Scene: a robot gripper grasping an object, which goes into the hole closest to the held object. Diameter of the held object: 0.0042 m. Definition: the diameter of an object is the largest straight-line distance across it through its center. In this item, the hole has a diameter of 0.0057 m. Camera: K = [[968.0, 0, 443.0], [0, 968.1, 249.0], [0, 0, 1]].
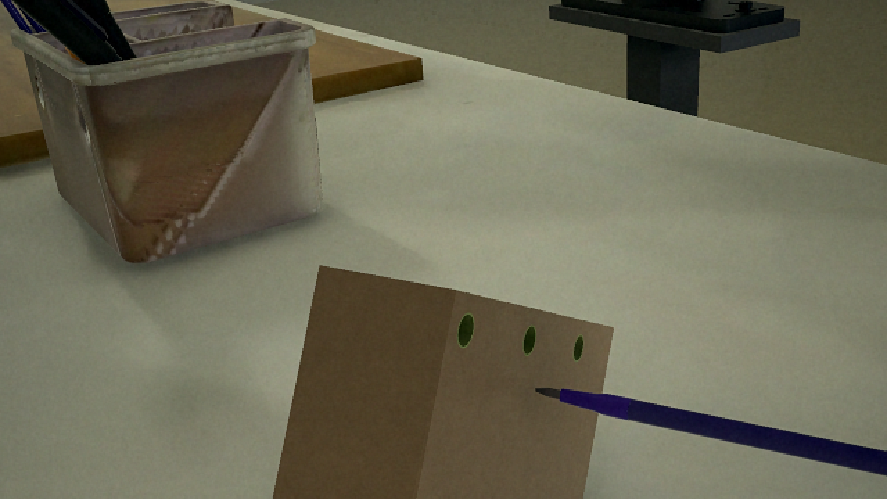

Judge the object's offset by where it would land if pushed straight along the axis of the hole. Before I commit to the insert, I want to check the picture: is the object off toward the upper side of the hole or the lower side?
It's off toward the lower side in the picture.
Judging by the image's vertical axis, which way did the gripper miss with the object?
Down
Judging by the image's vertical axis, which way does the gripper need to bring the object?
Up
